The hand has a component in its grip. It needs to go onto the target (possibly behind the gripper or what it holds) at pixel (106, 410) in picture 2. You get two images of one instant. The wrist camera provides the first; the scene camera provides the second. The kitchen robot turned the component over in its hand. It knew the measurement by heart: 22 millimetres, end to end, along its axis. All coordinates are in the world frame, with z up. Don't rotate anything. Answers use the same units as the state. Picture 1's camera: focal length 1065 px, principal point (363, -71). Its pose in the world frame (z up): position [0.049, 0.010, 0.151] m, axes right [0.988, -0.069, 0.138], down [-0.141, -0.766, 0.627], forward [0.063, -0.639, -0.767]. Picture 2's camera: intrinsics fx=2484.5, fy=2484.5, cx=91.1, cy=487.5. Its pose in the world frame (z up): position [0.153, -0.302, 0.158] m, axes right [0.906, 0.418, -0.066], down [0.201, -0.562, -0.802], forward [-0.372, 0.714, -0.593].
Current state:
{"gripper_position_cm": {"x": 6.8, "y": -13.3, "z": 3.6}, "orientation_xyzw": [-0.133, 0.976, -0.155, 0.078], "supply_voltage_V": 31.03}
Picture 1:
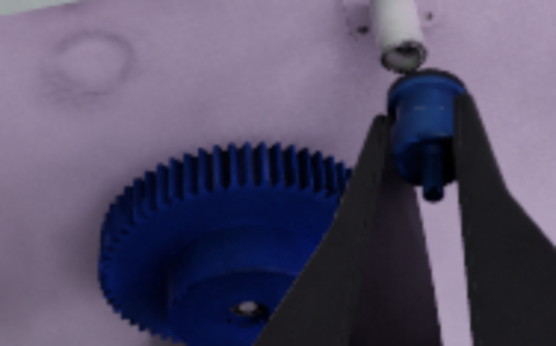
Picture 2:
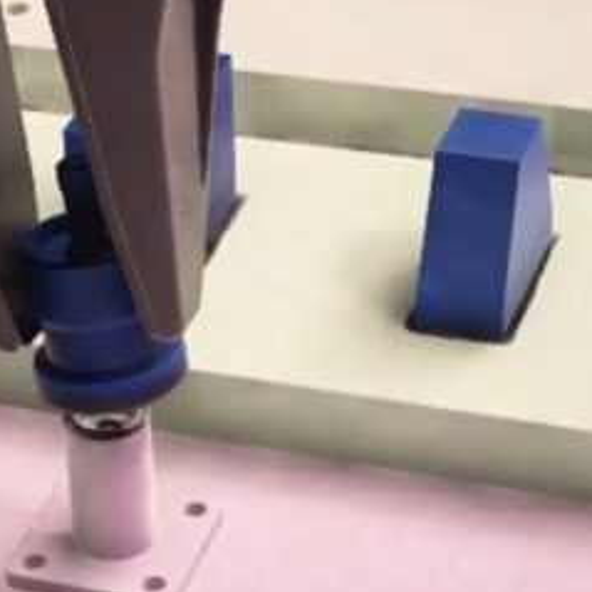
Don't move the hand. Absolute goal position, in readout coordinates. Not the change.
{"x": 6.8, "y": -13.3, "z": 3.6}
